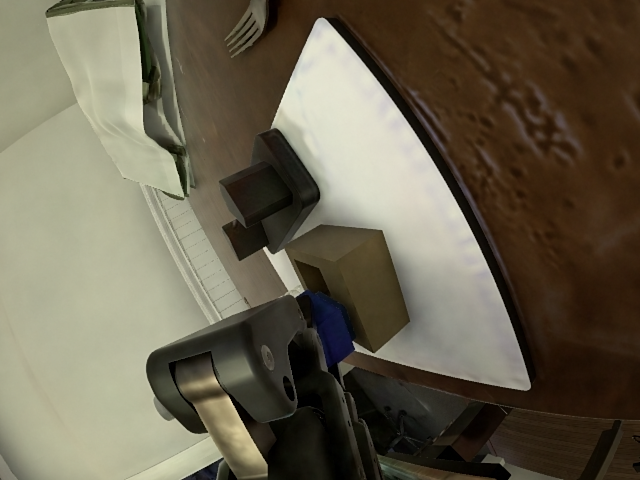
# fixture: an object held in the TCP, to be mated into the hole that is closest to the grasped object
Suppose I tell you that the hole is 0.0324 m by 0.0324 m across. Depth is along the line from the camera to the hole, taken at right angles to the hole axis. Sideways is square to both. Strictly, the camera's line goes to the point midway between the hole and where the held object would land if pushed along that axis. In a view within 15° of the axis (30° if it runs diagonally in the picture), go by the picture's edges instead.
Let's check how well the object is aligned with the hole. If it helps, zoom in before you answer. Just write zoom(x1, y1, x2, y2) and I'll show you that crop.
zoom(220, 240, 420, 440)
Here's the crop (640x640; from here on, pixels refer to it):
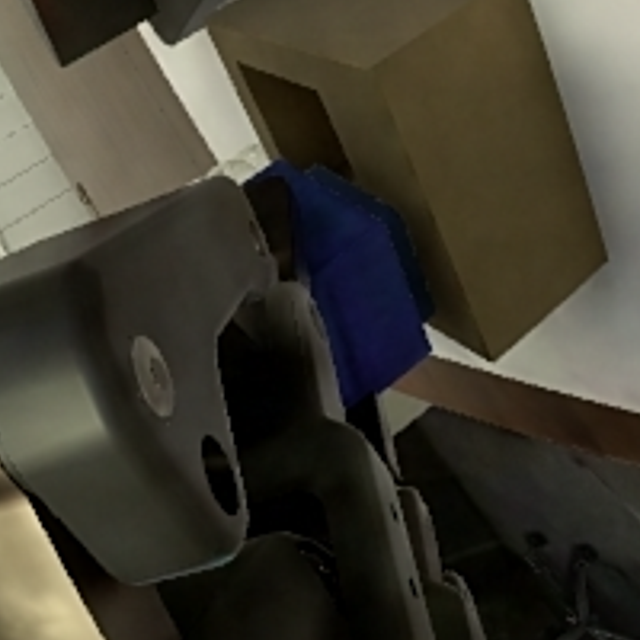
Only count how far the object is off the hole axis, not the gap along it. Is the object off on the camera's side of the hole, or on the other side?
the camera's side
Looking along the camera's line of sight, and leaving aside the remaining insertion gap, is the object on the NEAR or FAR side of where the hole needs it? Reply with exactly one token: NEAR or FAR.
NEAR
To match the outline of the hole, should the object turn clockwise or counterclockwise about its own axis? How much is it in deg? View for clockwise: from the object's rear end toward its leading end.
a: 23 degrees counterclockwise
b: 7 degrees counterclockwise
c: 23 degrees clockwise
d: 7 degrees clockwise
b
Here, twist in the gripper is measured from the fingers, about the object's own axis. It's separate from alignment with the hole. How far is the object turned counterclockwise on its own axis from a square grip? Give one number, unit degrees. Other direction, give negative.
-7
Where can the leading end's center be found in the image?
(375, 239)
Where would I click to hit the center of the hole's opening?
(306, 147)
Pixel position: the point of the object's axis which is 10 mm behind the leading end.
(332, 271)
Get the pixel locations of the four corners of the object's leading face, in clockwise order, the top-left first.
(311, 158), (401, 211), (441, 320), (354, 261)
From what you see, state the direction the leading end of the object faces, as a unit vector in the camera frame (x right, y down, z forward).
[0.78, -0.48, 0.41]
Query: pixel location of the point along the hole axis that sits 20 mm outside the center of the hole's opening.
(219, 205)
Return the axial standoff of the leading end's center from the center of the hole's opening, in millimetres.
1.4 mm
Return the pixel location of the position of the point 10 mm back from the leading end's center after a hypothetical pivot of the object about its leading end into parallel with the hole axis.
(332, 271)
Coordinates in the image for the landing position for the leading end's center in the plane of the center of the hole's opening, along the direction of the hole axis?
(381, 234)
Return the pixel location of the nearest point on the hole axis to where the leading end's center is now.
(300, 151)
